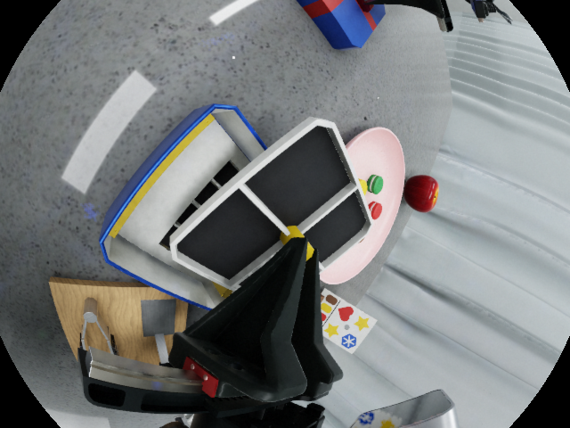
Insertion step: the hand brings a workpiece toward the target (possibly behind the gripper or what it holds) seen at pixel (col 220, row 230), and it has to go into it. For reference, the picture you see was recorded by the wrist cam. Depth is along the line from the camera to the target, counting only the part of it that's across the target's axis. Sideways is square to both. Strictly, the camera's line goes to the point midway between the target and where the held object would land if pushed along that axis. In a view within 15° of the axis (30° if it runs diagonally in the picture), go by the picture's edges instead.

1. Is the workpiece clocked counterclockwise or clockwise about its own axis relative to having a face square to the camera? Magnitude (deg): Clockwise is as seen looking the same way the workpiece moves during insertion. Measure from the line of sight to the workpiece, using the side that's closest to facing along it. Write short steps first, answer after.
Across its leading end, its midline runs from [226, 279] to [351, 178]
Square to the camera, that would run from [220, 275] to [353, 185]
So it's rolled about 7° counterclockwise
Final answer: 7° counterclockwise
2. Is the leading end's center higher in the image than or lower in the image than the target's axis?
higher
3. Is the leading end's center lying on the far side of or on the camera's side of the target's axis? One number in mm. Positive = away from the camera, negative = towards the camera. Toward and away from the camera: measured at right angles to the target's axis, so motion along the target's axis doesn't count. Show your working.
Leading end at [287, 231], target at [220, 230]
Gap along the axis ≈ 21.2 mm
Pushed straight in, it lands at [269, 219]
Its miss has a component of 30.6 px away from the camera
Scale that way ≈ 1.17 px/mm
Offset = 30.6 / 1.17 = 26.2 mm
Final answer: 26.2
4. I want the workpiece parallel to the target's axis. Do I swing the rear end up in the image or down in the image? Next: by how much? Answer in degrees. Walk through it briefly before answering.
Leading end at [287, 231]
10 mm back along its center line: [294, 241]
If it were straight, that would be at [297, 237]
The difference has a component of 4.6 px down in the image
At about 1.61 px/mm, that's 4.6 / 1.61 = 2.9 mm
Its rear end leans asin(2.9 / 10) = 17° that way, so its leading end points up in the image
Final answer: 17° up
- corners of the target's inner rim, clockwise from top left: [227, 97], [311, 212], [225, 315], [95, 253]
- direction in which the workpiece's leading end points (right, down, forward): [-0.40, -0.55, 0.74]
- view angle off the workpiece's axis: 47°
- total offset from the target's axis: 37.5 mm
